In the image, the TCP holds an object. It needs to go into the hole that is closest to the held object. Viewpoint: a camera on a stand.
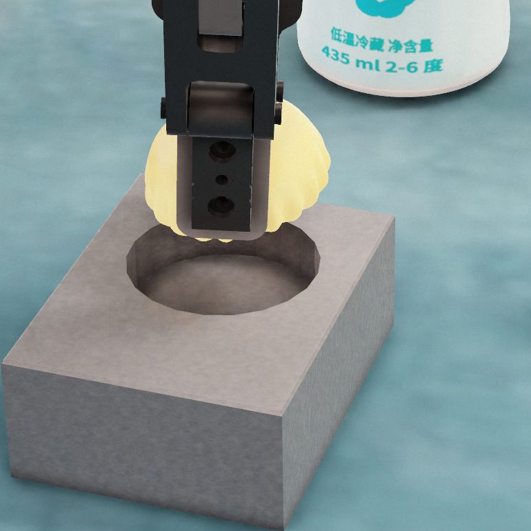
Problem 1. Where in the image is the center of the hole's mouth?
(223, 260)
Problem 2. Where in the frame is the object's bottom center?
(241, 191)
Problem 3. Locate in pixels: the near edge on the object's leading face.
(244, 244)
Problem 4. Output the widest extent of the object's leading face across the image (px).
176
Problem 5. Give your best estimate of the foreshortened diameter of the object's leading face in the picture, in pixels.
100
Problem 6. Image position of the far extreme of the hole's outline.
(222, 209)
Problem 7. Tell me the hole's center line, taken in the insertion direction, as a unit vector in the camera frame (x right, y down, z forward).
[0.00, 0.82, 0.57]
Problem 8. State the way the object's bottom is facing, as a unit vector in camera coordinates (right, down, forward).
[0.17, 0.76, 0.62]
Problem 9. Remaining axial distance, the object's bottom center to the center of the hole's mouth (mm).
15 mm
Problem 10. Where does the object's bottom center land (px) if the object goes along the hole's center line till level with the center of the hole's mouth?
(242, 243)
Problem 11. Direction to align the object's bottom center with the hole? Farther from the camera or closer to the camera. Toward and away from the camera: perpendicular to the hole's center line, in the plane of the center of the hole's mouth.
closer
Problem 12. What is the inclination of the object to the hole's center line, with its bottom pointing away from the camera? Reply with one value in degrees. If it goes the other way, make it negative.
4
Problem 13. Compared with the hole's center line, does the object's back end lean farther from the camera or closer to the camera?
closer
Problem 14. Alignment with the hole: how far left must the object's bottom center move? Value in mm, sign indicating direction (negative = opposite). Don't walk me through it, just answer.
5
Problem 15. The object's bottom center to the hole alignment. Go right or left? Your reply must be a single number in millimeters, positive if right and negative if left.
-5
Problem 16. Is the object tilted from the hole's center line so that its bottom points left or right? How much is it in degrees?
10° right
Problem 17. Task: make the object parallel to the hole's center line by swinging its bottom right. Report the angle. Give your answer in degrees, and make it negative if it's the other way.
-10
